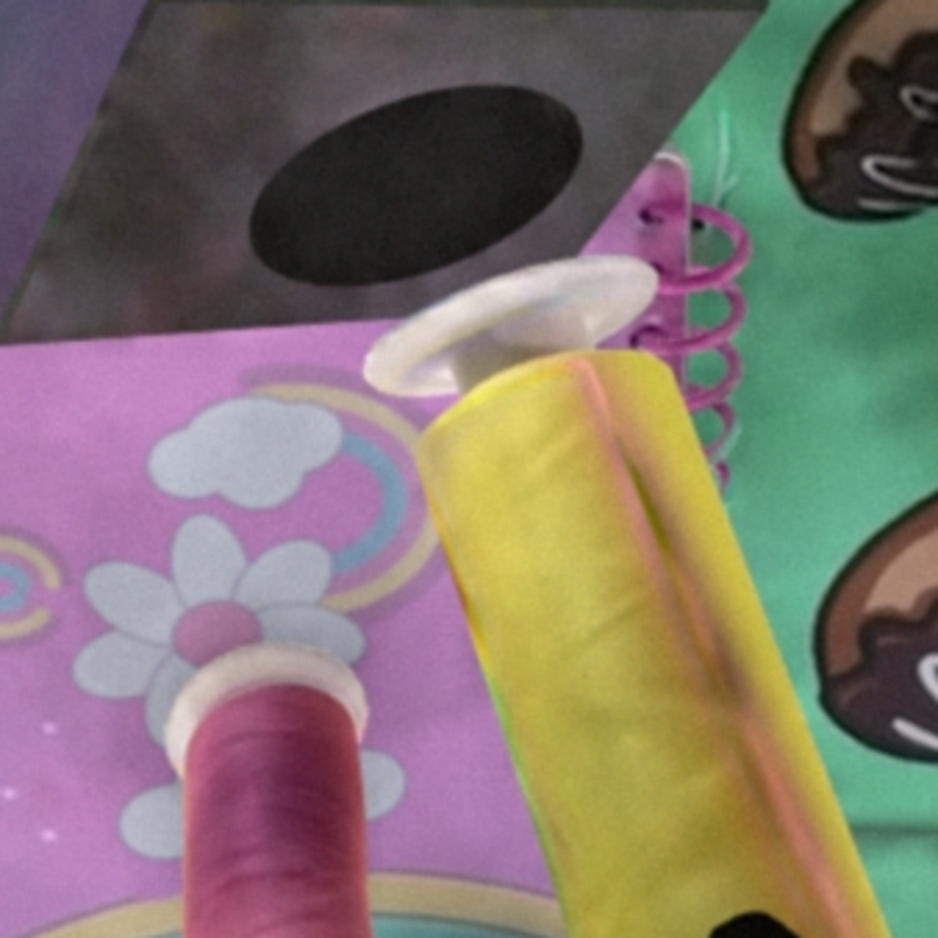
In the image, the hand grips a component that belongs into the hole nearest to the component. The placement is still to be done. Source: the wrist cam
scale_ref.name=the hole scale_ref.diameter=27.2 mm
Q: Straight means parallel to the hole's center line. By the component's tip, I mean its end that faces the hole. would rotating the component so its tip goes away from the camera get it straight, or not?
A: yes

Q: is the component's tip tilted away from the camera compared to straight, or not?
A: no

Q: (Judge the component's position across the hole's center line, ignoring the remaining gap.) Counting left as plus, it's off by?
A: -3 mm

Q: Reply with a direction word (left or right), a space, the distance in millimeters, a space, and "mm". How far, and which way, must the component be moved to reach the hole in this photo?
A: left 3 mm
